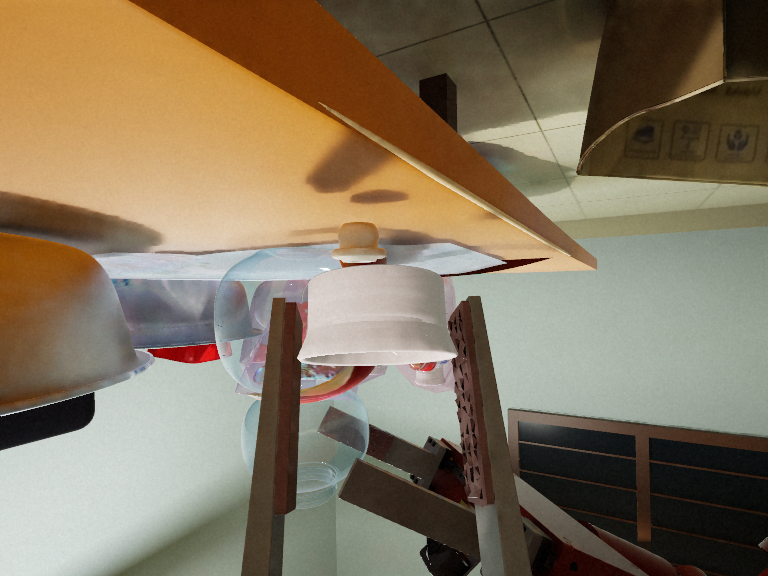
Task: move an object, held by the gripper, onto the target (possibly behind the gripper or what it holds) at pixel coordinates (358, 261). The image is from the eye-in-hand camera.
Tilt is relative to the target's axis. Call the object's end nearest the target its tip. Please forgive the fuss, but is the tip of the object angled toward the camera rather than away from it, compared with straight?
No
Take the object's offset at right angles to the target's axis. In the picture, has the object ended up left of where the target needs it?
No
